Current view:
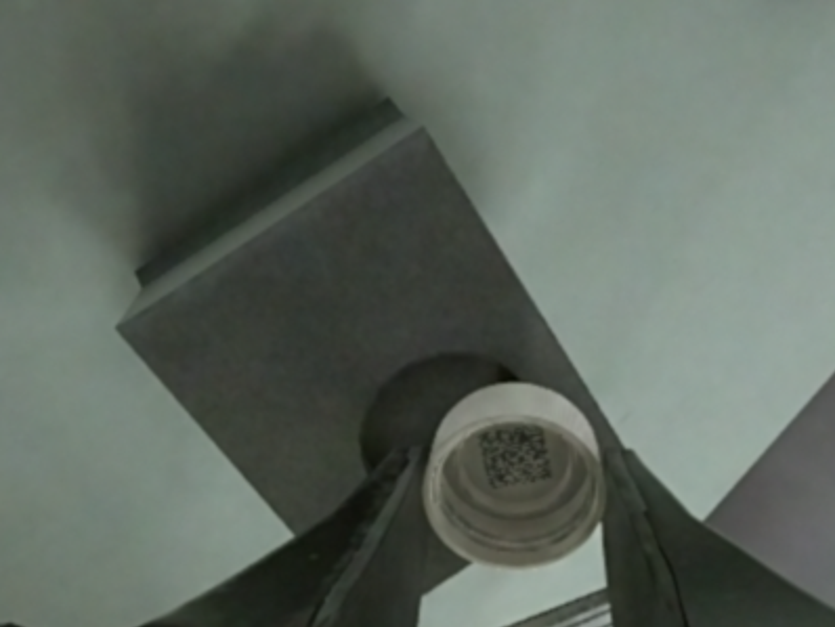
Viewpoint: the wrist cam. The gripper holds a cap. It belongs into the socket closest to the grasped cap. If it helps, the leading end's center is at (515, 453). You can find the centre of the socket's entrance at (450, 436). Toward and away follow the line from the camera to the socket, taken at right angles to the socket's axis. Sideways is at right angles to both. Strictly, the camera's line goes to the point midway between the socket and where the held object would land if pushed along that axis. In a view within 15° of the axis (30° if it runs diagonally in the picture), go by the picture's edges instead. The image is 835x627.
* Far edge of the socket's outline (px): (485, 506)
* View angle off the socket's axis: 26 deg
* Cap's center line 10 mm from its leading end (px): (514, 483)
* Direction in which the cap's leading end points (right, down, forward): [0.03, -0.38, 0.93]
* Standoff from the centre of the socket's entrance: 9.2 mm

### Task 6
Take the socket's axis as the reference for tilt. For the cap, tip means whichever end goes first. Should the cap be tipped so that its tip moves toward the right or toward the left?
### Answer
Its tip should move toward the left.
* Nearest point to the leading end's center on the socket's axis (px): (459, 458)
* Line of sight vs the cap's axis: 30 deg

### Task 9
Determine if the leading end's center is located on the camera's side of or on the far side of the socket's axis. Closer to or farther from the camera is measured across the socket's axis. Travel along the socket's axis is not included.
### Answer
Far side

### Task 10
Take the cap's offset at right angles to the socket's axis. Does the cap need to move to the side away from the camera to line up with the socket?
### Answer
No
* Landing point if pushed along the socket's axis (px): (503, 432)

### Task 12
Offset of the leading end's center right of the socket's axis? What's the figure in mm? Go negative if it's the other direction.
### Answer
9.4

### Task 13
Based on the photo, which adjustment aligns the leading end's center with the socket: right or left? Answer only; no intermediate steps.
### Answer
Left
